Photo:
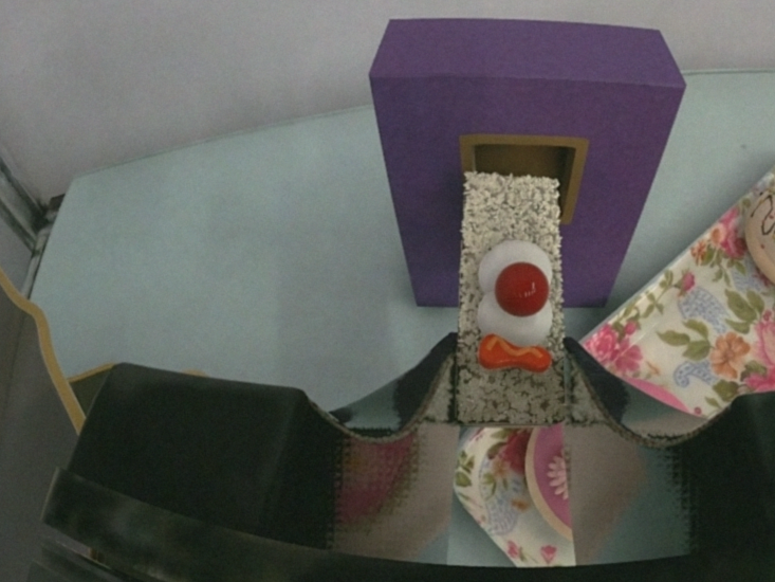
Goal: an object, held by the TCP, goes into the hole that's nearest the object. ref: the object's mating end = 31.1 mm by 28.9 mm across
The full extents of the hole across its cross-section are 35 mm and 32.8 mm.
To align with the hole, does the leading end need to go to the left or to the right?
right
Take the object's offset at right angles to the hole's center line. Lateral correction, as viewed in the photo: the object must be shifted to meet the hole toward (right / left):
Right
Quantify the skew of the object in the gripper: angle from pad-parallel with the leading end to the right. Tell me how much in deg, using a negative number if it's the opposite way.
-1
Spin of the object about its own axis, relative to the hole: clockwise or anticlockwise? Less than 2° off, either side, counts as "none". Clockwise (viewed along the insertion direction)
clockwise
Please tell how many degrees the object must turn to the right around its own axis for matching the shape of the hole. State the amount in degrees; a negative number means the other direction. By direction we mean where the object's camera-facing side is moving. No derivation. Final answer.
-4
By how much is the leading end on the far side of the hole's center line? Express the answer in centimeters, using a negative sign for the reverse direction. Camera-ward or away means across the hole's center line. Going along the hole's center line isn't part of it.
-0.01
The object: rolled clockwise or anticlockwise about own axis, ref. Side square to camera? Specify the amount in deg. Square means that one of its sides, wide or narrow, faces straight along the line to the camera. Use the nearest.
clockwise, 6°
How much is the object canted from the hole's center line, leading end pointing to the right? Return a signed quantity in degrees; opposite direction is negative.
1
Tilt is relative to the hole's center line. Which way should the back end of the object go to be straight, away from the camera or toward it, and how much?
Toward the camera, 12 degrees.
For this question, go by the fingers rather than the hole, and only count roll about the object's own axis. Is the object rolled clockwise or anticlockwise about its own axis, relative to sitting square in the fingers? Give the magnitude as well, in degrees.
clockwise, 6°
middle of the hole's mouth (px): x=521, y=183
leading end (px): x=506, y=197
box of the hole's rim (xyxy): [471, 143, 576, 217]
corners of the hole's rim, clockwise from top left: x=471, y=143, x=576, y=146, x=563, y=217, x=473, y=216
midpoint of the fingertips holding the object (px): x=506, y=332
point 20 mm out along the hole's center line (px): x=523, y=230
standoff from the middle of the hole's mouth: 0.60 cm
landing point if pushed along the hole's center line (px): x=506, y=183
